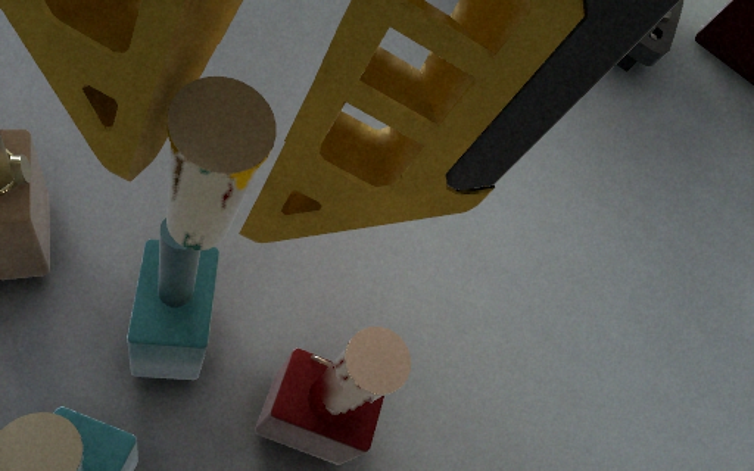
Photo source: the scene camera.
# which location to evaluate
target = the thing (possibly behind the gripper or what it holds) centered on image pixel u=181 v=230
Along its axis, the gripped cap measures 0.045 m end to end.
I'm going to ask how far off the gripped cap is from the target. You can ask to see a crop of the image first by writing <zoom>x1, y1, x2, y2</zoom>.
<zoom>80, 70, 310, 300</zoom>
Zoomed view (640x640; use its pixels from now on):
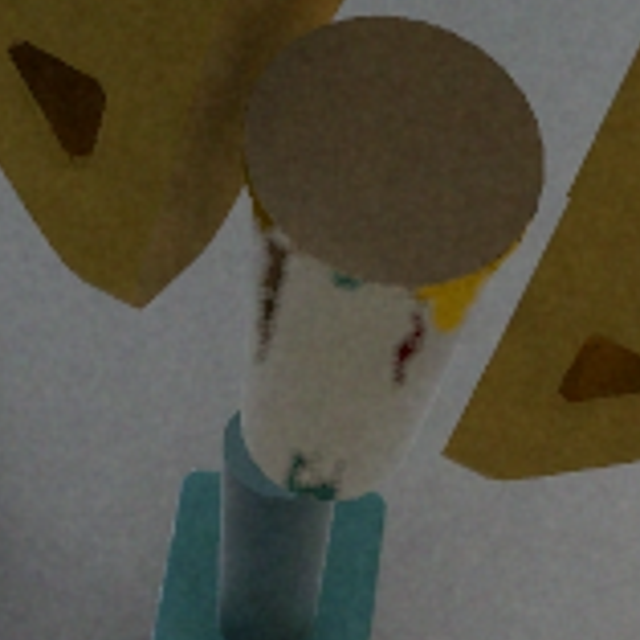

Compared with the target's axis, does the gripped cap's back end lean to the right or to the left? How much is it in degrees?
2° right

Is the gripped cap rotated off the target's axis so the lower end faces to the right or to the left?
left

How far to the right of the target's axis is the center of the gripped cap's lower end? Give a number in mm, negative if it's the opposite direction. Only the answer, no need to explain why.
3.2

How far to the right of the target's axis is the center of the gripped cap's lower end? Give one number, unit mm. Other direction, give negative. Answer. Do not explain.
3.2

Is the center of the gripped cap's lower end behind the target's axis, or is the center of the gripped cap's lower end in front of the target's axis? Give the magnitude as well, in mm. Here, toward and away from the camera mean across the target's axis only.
3.6 mm in front

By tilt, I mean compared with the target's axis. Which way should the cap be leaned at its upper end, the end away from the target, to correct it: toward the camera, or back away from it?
Back away from it

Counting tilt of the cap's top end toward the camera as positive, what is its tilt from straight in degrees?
10°
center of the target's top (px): [283, 445]
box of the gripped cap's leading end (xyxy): [240, 339, 416, 500]
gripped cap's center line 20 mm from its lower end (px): [354, 323]
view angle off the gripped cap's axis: 18°
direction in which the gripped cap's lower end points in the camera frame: [-0.35, 0.28, 0.90]
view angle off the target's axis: 27°
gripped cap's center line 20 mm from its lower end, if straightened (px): [350, 273]
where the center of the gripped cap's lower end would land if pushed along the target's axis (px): [319, 489]
